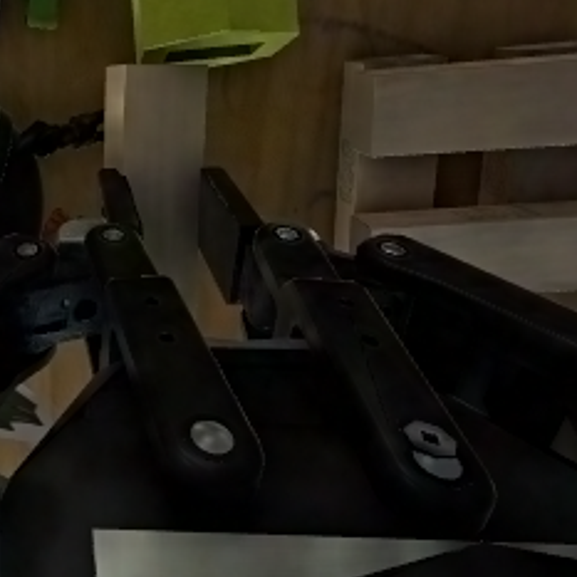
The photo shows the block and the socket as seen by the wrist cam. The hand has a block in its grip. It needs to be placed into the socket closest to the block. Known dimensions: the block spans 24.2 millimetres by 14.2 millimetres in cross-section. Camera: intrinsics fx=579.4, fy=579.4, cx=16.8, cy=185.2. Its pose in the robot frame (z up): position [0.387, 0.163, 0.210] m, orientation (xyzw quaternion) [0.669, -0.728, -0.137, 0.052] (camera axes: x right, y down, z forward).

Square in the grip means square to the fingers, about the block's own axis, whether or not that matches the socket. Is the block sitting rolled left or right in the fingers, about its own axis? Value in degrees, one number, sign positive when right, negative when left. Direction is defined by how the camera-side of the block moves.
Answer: 15
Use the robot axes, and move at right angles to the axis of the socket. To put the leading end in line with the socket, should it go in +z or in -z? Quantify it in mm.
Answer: Can't tell exactly from this view: somewhere between 6.0 mm -z and 4.0 mm +z. A closer look or another angle would help.
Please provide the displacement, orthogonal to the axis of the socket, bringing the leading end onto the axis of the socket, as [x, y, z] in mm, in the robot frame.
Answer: [-1.0, -15.8, -3.4]
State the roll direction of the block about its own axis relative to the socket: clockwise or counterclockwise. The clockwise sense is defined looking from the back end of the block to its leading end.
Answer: clockwise
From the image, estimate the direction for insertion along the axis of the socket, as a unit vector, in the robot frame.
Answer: [0.96, 0.00, -0.28]
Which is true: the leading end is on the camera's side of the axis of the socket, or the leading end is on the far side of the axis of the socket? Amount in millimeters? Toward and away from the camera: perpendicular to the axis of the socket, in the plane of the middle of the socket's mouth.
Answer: Hard to tell from this view: somewhere between 11.0 mm to the camera's side and 2.0 mm to the far side. I'd look again from closer, or from another side.
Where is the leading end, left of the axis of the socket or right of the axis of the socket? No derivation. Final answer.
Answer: left
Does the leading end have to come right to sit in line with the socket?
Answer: yes
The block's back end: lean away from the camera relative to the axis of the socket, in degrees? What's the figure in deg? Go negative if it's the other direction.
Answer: 9
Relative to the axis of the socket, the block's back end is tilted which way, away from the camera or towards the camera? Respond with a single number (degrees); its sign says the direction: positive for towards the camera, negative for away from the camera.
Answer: -9
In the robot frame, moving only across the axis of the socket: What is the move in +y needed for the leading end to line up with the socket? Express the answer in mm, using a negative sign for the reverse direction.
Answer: -15.8
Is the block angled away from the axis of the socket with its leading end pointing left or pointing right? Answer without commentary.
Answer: right
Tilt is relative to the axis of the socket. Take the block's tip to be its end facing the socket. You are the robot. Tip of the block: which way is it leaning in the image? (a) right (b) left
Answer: a
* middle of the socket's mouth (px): (211,53)
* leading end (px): (155,65)
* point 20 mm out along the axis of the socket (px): (216,124)
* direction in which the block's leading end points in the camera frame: [0.00, -0.99, -0.16]
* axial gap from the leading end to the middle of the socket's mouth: 2.7 mm
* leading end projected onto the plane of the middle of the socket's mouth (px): (154,55)
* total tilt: 11 deg
